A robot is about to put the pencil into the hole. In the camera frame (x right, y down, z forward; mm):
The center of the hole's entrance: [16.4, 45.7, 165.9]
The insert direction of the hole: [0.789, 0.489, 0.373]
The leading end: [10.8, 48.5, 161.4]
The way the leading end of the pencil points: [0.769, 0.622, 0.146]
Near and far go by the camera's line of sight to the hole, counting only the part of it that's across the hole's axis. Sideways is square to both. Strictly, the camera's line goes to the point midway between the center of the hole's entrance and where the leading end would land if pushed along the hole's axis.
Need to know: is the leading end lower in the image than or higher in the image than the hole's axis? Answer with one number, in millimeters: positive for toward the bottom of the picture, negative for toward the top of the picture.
5.8

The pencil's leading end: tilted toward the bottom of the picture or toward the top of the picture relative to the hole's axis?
down

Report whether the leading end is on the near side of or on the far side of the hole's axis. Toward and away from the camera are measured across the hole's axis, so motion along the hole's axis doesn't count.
near side

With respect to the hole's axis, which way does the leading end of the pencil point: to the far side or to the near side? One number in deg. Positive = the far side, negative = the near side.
-11
